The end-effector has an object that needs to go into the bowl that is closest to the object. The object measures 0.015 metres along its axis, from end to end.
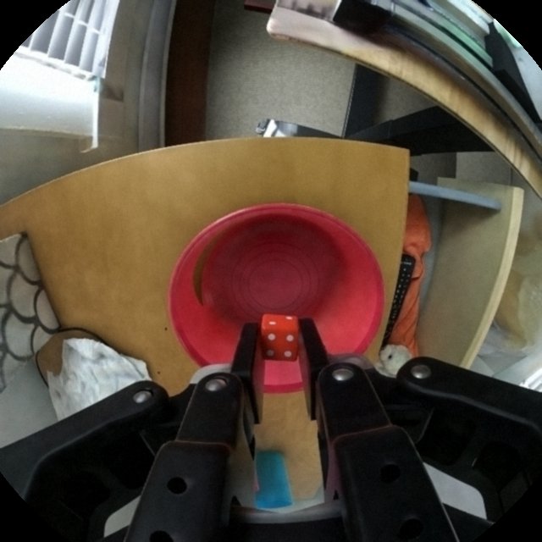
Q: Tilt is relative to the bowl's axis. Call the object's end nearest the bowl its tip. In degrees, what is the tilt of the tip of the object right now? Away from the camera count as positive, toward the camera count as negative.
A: +13°

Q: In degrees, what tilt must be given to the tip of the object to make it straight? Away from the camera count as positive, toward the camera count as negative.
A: -13°

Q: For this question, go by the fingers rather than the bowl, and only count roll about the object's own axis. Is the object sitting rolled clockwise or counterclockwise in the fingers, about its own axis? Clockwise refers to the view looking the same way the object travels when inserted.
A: clockwise

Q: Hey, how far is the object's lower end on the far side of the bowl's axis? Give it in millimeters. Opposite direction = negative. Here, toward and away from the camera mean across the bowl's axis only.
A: -8

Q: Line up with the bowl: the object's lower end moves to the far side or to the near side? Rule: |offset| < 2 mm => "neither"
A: far side

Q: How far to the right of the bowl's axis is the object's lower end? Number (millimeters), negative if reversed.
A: -1
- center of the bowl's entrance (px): [279, 322]
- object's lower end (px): [279, 330]
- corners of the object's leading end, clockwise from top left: [263, 312], [297, 315], [294, 346], [261, 343]
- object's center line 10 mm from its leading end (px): [279, 339]
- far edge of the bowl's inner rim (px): [286, 390]
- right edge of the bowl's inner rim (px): [382, 307]

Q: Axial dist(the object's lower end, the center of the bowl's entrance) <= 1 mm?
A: no
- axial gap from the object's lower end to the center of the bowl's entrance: 18 mm
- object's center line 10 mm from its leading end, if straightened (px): [280, 344]
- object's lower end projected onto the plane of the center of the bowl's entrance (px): [277, 309]
